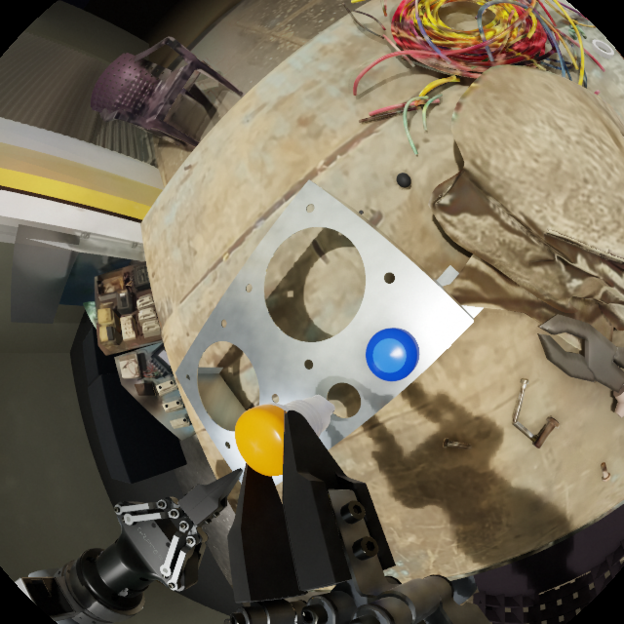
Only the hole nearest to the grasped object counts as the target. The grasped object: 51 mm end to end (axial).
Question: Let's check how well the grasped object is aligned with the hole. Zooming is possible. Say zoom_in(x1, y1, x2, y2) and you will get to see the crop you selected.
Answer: zoom_in(250, 340, 380, 470)
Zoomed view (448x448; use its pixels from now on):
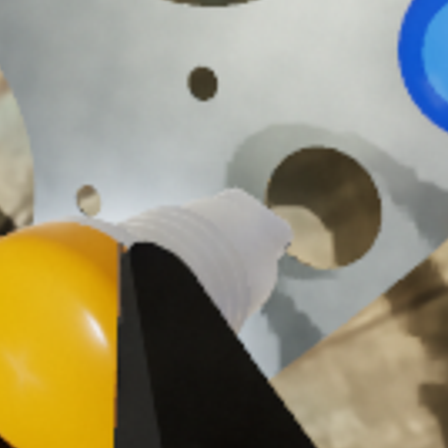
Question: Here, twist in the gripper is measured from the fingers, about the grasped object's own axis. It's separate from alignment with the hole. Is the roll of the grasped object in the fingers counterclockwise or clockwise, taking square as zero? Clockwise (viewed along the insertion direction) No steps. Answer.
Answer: counterclockwise
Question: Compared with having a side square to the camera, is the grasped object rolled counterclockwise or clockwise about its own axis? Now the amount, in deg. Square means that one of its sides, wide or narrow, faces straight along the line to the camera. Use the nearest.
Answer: 24 deg counterclockwise
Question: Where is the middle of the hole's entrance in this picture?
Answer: (321, 208)
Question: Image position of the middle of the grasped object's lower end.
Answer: (248, 240)
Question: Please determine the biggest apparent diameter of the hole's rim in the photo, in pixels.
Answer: 127
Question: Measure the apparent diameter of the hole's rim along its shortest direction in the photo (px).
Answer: 114
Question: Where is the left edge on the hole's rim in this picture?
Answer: (264, 201)
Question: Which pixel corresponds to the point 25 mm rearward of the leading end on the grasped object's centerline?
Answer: (156, 295)
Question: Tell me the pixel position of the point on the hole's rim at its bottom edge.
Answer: (320, 269)
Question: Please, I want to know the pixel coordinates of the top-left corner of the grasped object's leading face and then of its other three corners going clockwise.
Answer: (239, 181), (301, 228), (256, 298), (198, 252)
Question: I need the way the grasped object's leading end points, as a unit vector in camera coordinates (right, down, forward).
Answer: [0.48, 0.03, 0.88]
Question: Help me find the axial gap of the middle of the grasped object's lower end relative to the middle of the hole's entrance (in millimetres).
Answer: 25.3
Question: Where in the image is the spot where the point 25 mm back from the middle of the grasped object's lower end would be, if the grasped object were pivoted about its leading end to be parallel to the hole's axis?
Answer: (154, 292)
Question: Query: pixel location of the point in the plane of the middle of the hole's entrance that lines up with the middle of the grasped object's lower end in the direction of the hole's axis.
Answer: (317, 201)
